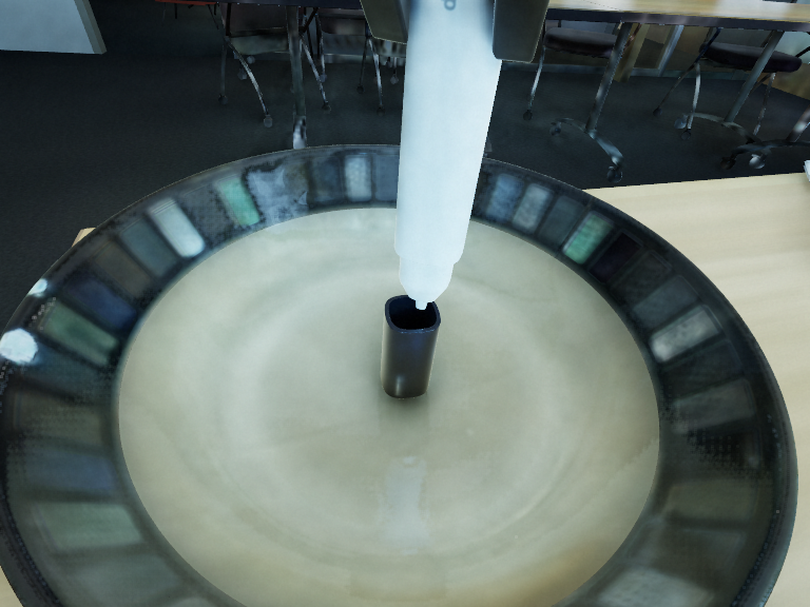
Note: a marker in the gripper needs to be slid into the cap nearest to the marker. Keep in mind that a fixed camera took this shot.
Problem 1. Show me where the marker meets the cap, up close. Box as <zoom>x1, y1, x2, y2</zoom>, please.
<zoom>330, 210, 490, 370</zoom>
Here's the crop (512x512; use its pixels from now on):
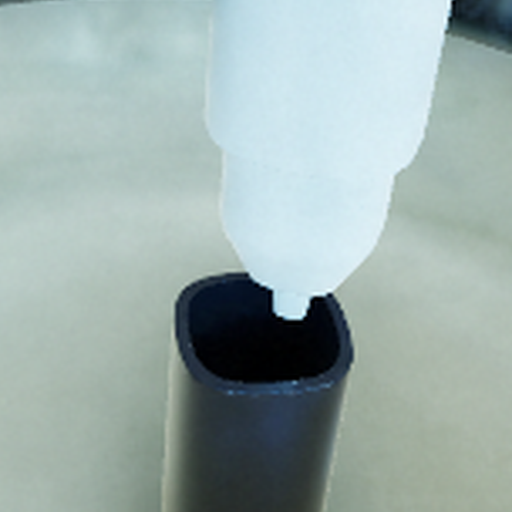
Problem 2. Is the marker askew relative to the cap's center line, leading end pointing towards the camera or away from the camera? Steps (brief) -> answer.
If it were straight, the marker would be seen about 48° from end-on
It's seen about 43° from end-on
Its top leans 48 - 43 = 5° towards the camera, so its leading end points away from the camera
=> away
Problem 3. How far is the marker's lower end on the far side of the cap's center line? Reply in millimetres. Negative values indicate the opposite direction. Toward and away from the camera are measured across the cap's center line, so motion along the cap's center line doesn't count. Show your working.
Leading end at (290, 311), cap at (262, 329)
Gap along the axis ≈ 4.6 mm
Pushed straight in, it lands at (285, 345)
Its miss has a component of 13.7 px towards the camera
Scale that way ≈ 6.86 px/mm
Offset = 13.7 / 6.86 = 2.0 mm
=> -2.0
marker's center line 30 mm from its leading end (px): (323, 58)
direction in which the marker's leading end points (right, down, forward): [-0.06, 0.69, 0.72]
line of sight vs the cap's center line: 47°
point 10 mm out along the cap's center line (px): (271, 253)
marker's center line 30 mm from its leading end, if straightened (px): (324, 43)
